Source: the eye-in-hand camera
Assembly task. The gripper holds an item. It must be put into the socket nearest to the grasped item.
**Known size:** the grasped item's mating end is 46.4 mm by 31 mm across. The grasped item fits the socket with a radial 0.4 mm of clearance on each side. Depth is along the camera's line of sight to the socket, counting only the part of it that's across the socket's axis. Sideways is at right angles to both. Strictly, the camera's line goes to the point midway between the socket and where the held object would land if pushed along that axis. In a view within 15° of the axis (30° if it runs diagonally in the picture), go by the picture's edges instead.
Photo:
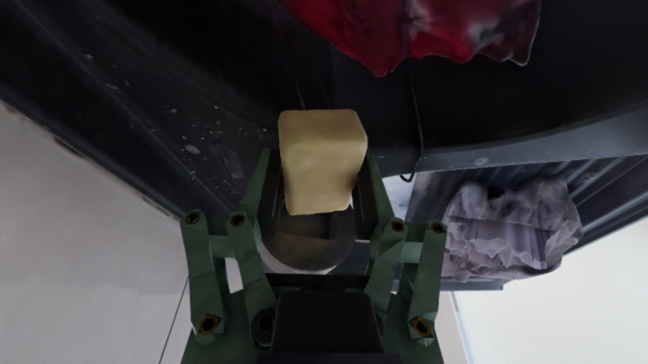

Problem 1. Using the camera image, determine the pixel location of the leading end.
[315, 198]

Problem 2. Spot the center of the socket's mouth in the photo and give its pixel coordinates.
[309, 218]

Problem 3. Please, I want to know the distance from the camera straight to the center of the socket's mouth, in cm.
19.0 cm

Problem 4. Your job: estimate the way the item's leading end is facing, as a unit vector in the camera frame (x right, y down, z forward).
[-0.09, 0.61, 0.79]

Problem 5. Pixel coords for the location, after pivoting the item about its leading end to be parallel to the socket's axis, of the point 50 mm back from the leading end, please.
[337, 158]

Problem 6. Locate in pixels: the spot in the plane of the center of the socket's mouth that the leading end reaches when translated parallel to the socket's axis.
[310, 207]

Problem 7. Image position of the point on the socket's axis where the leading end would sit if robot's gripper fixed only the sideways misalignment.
[314, 209]

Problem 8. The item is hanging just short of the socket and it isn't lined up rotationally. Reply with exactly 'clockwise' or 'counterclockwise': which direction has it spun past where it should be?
counterclockwise

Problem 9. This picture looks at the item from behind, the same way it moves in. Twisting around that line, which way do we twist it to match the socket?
Clockwise.

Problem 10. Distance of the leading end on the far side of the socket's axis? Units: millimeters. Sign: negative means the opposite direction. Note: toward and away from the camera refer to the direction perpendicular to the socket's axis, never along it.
9

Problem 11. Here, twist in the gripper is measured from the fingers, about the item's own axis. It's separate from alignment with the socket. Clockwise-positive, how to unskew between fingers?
+10°

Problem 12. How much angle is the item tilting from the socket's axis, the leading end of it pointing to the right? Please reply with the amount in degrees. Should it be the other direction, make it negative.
12

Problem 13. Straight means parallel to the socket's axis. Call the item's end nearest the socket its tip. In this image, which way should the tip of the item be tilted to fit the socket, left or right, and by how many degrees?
Left, 12 degrees
